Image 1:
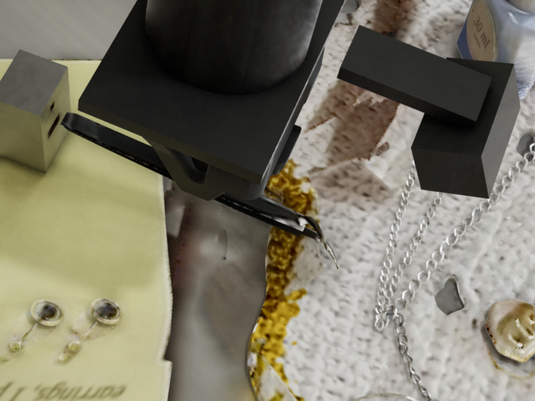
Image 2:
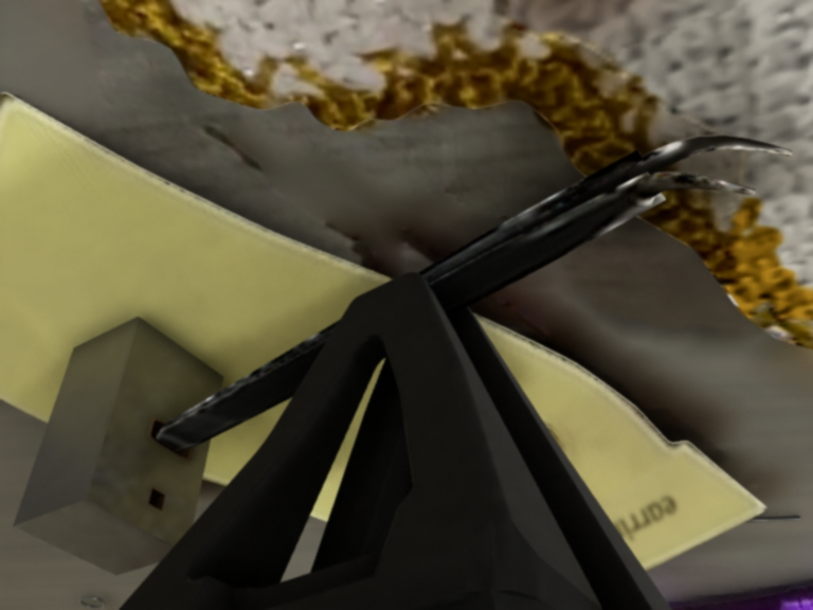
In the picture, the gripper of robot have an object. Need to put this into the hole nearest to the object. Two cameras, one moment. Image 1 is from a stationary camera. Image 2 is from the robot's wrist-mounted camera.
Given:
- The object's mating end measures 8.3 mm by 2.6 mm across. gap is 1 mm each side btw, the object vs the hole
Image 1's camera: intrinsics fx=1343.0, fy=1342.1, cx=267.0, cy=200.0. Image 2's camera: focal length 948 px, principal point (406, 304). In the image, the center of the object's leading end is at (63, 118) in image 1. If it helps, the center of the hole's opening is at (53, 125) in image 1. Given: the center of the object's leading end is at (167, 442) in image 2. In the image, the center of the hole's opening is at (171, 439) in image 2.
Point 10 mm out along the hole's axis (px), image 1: (76, 134)
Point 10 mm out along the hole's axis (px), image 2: (205, 425)
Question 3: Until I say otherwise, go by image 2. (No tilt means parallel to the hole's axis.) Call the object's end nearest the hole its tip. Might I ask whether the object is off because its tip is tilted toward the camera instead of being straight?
Yes
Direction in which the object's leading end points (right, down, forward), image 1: [-0.91, -0.42, -0.01]
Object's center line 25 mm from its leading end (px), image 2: (261, 391)
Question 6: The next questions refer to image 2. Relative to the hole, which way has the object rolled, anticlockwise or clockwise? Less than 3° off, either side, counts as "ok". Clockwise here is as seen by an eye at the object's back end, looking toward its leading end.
ok
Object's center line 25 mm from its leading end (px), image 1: (119, 143)
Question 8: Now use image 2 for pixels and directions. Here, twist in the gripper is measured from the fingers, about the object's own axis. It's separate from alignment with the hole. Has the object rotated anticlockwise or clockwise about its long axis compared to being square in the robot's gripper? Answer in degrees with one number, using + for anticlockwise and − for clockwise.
+3.1
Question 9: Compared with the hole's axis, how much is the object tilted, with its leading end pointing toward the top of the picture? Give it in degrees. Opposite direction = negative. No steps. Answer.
-5.8
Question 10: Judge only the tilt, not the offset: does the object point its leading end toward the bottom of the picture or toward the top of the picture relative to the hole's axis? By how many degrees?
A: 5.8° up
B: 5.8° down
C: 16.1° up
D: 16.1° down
B
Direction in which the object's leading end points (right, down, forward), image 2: [-0.81, 0.44, 0.38]
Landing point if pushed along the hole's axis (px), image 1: (56, 115)
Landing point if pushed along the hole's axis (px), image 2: (156, 446)
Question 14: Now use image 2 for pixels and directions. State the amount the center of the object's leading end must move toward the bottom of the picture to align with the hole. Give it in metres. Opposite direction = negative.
-0.0002
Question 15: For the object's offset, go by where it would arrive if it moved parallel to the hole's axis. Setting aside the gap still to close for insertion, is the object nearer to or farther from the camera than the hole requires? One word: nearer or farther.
nearer
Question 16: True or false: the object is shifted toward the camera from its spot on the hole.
True
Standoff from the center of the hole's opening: 0.0031 m
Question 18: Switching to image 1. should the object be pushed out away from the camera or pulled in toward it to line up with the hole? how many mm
pushed out away from the camera, 1.2 mm
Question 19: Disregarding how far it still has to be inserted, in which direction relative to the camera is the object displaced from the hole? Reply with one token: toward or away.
toward
